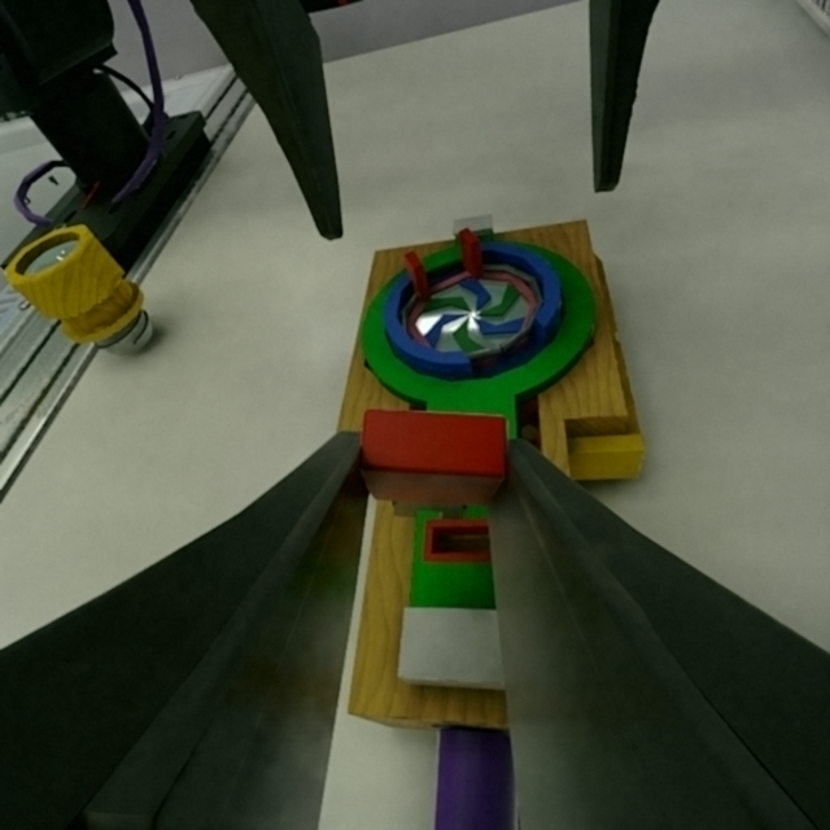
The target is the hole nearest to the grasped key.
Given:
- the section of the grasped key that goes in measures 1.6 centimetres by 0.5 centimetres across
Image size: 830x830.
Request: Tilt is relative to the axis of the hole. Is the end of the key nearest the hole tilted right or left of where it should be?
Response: left
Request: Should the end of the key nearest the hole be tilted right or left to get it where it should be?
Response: right
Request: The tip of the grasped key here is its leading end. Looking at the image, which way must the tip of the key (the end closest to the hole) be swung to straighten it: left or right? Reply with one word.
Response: right
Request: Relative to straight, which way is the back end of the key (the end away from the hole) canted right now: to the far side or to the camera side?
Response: Camera side
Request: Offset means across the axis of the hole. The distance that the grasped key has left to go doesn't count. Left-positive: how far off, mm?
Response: 6 mm
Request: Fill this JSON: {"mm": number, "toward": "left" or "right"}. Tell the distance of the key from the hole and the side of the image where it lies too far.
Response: {"mm": 6, "toward": "left"}
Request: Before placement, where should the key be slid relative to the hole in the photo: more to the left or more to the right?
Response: It should be slid more to the right.
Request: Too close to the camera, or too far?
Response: Too far.
